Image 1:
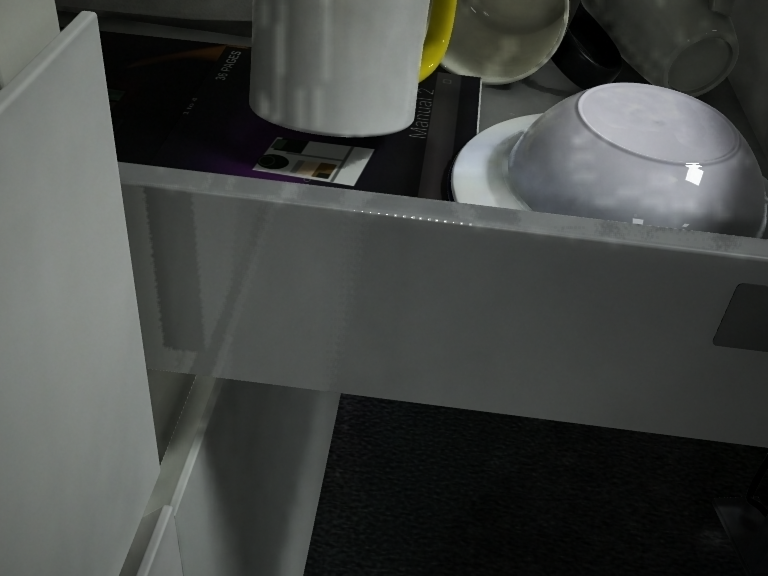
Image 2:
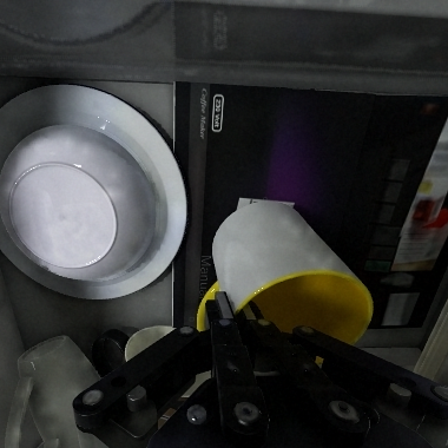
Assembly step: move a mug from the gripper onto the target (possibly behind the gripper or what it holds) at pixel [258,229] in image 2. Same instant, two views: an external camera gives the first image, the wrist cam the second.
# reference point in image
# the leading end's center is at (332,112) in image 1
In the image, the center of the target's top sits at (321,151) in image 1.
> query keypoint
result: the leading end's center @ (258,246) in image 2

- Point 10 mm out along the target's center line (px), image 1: (322,133)
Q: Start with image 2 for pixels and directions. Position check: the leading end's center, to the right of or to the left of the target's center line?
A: Left
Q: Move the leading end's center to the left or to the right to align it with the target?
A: Right
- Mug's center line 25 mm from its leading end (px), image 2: (266,262)
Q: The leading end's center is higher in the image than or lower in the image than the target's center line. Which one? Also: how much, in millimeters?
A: Lower, 10 mm
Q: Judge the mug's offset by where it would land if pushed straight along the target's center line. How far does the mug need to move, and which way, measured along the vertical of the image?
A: 10 mm toward the top
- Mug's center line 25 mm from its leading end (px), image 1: (336,60)
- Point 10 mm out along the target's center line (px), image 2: (261,232)
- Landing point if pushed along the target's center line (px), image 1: (331,142)
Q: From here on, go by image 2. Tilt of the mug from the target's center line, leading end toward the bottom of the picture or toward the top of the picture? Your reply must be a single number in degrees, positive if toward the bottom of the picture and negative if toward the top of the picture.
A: -12
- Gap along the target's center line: 16 mm
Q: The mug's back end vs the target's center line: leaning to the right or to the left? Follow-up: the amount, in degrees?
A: Left, 1°
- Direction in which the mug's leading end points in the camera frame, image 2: [-0.05, -0.60, 0.79]
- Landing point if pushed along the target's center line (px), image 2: (253,240)
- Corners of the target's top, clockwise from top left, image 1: (225,46), (483,77), (467,312), (86,260)
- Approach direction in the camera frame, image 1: [-0.07, 0.77, 0.64]
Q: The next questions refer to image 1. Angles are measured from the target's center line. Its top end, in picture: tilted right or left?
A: right
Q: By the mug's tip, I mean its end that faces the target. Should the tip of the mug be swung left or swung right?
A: It should be swung right.
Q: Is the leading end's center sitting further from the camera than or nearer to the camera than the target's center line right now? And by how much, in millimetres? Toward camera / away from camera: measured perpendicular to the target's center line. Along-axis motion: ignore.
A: Further, 10 mm
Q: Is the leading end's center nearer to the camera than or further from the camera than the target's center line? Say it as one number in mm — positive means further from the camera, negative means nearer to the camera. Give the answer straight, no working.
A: 10
